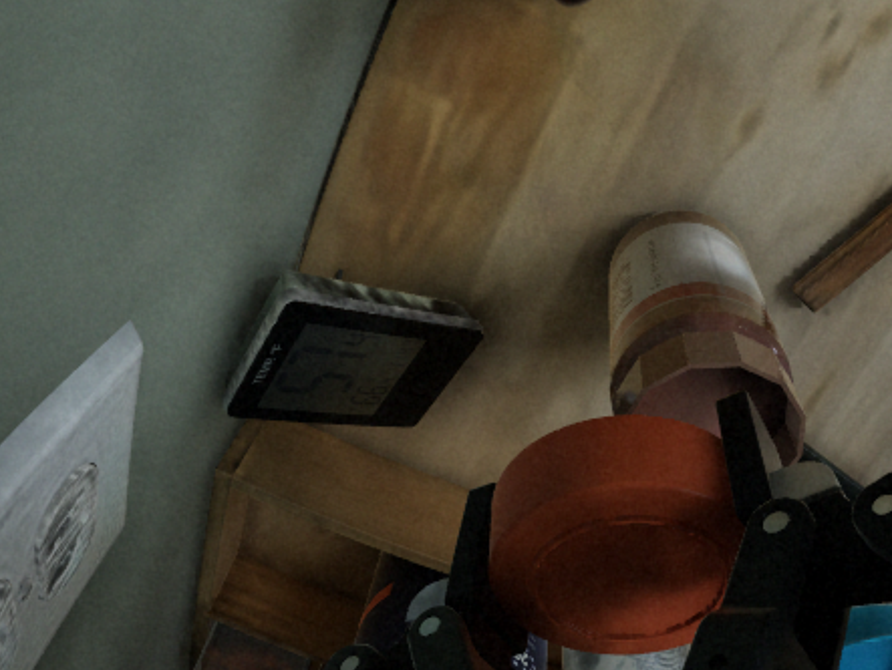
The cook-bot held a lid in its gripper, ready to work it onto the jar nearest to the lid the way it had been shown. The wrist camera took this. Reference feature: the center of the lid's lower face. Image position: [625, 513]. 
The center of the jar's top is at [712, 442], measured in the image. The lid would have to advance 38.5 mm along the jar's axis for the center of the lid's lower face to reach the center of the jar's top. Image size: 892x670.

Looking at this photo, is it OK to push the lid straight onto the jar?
No. Swing the lid's tail end 5° towards the camera, pivoting on its leading end. Move the lid 23 mm right and 12 mm away from the camera. Then push it straight on.
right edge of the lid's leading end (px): [757, 495]
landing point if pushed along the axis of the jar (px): [620, 416]
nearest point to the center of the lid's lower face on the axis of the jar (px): [733, 540]
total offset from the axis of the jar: 26 mm
